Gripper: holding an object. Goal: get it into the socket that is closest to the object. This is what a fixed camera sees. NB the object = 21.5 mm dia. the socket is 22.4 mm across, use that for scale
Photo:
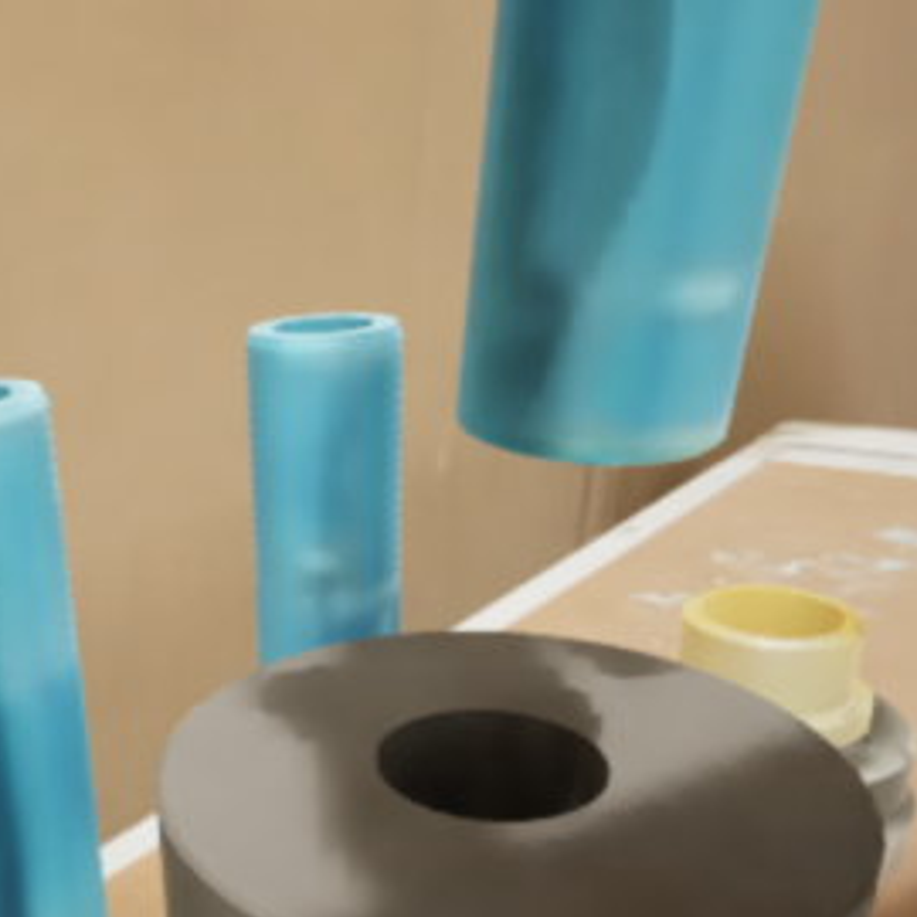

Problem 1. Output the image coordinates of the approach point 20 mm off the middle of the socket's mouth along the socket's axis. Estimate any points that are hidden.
[498, 574]

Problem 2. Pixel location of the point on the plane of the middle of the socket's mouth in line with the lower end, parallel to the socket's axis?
[557, 775]

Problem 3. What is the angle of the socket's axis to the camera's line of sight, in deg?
60.5

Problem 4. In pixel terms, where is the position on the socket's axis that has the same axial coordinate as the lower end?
[506, 421]

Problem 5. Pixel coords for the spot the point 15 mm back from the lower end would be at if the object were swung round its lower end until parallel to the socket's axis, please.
[599, 239]

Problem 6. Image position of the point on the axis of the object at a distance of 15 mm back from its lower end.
[613, 240]

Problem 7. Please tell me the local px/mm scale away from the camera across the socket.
4.9

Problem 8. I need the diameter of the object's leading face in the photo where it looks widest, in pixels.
270

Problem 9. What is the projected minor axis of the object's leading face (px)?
74

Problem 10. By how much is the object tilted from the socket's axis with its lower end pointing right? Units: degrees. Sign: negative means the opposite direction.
-3.9

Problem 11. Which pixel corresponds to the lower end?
[584, 425]

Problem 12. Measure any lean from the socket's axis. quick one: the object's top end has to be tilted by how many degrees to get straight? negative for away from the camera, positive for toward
-3.2°

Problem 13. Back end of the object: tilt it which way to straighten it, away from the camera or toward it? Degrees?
Away from the camera, 3.2°

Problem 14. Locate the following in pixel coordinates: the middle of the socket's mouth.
[489, 761]
